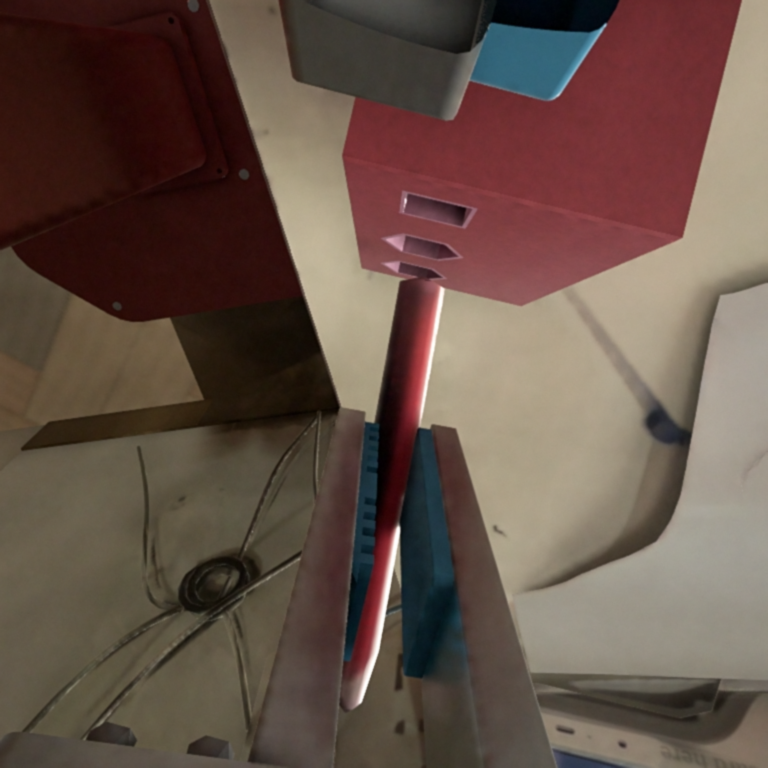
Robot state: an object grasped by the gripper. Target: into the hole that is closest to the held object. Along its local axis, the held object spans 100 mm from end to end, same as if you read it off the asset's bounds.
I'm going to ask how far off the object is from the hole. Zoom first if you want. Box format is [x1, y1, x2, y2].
[320, 160, 600, 440]
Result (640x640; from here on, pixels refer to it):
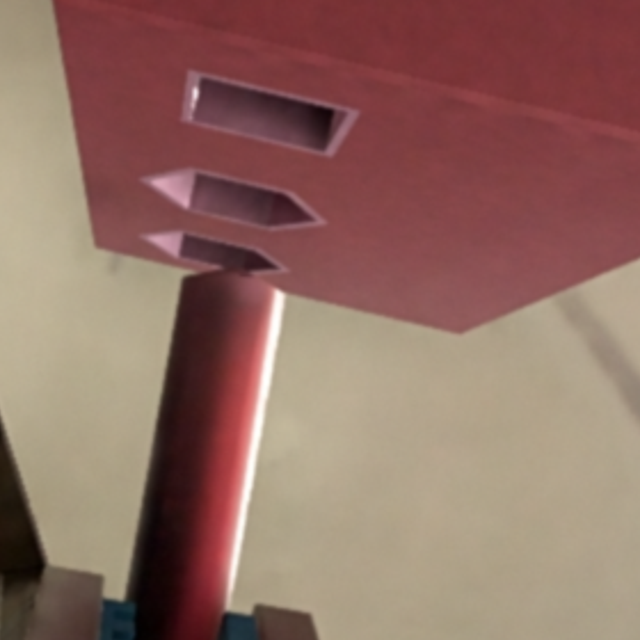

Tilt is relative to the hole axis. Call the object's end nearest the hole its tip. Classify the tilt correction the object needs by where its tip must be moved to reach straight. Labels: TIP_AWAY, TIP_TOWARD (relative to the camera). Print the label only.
TIP_TOWARD

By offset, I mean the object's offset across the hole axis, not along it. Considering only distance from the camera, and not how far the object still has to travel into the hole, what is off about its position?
It is too far from the camera

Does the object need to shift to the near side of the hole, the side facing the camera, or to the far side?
near
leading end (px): (236, 265)
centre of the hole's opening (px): (233, 201)
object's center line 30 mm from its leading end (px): (184, 562)
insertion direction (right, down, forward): [0.23, -0.97, -0.03]
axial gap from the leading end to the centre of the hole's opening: 4.8 mm
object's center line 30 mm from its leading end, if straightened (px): (167, 558)
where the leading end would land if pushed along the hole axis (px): (247, 218)
